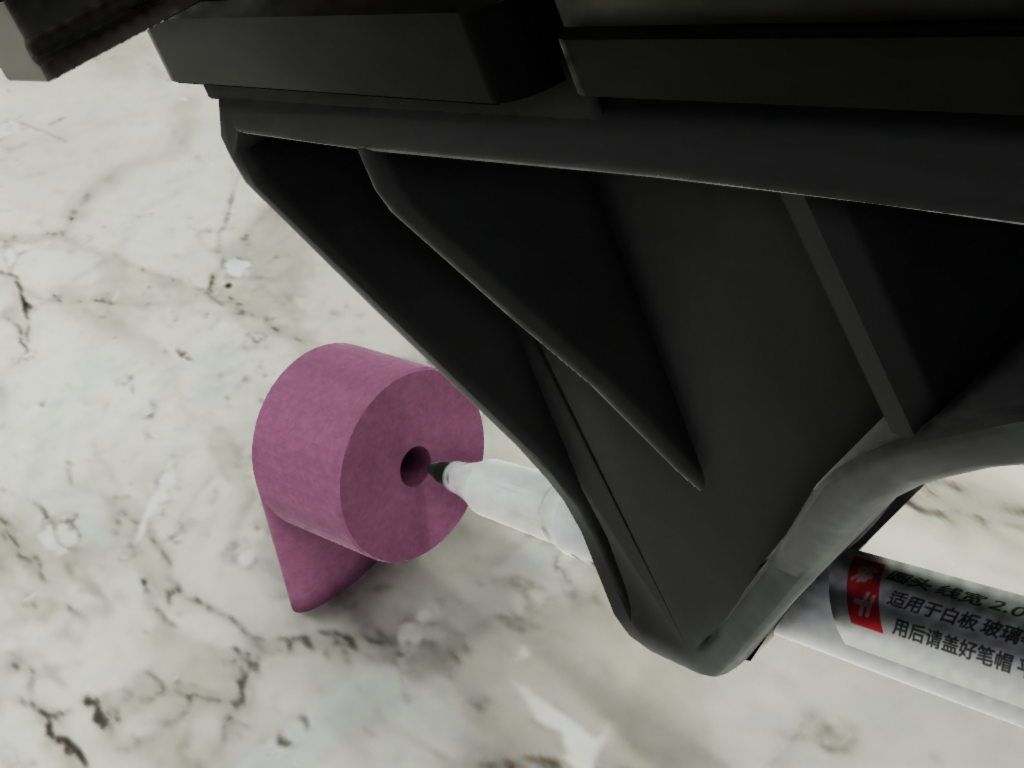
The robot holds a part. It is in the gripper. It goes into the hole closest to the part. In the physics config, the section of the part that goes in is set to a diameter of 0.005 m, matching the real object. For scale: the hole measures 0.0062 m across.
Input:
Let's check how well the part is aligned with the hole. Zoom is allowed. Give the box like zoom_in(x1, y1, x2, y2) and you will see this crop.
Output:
zoom_in(330, 400, 630, 700)
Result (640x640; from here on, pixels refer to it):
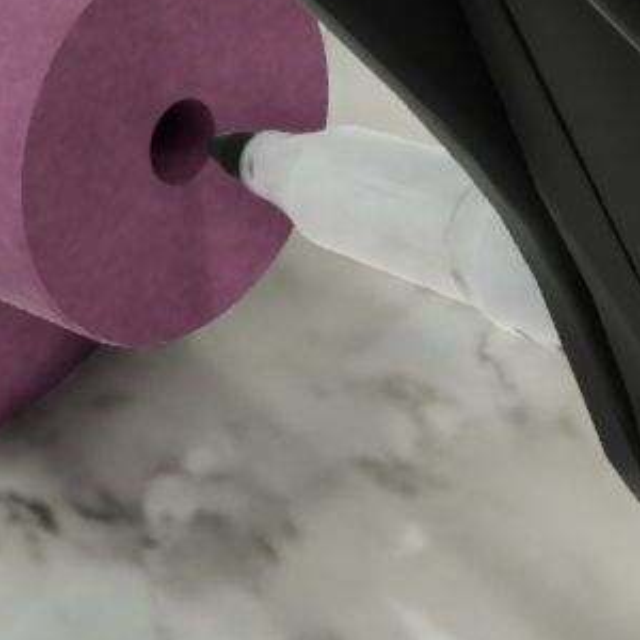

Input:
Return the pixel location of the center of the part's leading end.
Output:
[213, 145]

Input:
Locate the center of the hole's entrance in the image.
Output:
[182, 141]

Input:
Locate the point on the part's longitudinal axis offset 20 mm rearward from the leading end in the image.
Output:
[376, 198]

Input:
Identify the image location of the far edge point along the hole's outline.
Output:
[211, 152]

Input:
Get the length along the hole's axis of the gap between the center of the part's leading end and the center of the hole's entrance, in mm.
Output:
3 mm

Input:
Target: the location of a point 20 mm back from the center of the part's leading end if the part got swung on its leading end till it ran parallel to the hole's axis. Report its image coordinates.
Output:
[428, 221]

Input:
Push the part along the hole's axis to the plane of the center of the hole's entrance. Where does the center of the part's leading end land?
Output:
[185, 135]

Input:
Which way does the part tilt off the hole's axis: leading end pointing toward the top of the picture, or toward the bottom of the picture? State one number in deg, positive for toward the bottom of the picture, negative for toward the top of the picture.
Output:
1

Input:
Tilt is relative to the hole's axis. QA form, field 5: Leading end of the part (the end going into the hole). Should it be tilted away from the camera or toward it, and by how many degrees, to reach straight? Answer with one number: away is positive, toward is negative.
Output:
-14°

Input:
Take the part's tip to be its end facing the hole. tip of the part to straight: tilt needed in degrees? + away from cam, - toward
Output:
-14°
